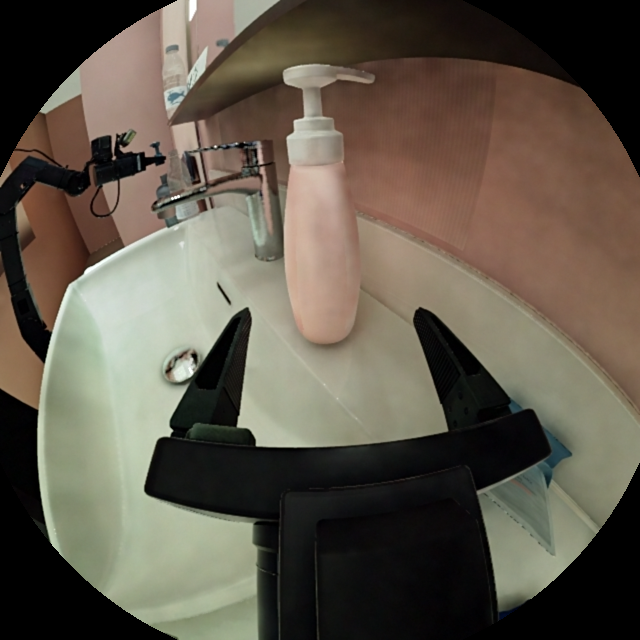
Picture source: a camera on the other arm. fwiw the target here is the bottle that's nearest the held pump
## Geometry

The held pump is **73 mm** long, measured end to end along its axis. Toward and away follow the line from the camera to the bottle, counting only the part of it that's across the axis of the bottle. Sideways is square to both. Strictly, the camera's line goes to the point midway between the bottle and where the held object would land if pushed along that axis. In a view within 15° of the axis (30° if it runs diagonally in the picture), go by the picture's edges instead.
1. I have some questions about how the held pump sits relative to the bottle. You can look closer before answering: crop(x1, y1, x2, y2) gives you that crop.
crop(100, 100, 200, 200)
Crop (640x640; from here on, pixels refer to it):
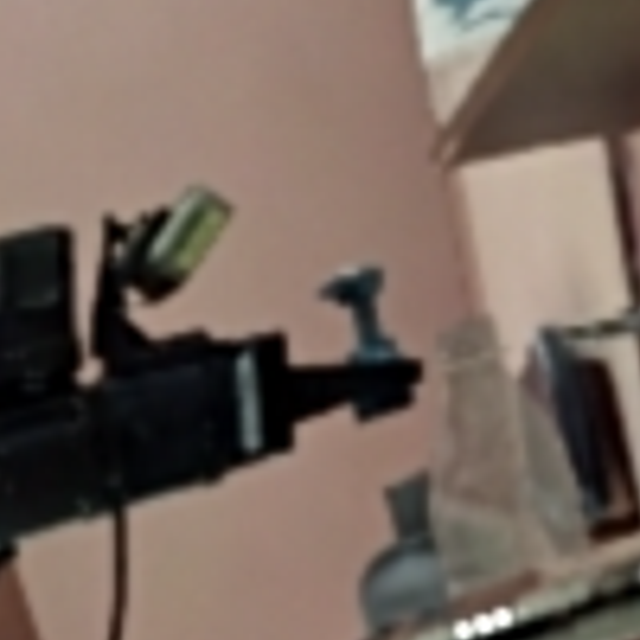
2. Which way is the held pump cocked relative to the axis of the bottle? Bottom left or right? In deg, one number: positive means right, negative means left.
0
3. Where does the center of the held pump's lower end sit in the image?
[387, 415]
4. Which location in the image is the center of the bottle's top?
[406, 478]
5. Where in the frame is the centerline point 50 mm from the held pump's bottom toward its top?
[364, 314]
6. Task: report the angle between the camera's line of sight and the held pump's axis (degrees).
88 degrees
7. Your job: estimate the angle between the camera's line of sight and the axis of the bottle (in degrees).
86 degrees
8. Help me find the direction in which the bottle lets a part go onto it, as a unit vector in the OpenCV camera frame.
[0.03, 0.69, 0.72]
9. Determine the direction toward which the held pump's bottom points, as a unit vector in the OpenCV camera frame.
[0.03, 0.70, 0.71]
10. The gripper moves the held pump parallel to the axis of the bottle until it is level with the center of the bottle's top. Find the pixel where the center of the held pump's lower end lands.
[403, 479]
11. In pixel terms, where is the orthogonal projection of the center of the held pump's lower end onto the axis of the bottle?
[390, 413]
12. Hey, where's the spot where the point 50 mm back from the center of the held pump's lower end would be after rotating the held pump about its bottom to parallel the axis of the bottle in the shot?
[364, 314]
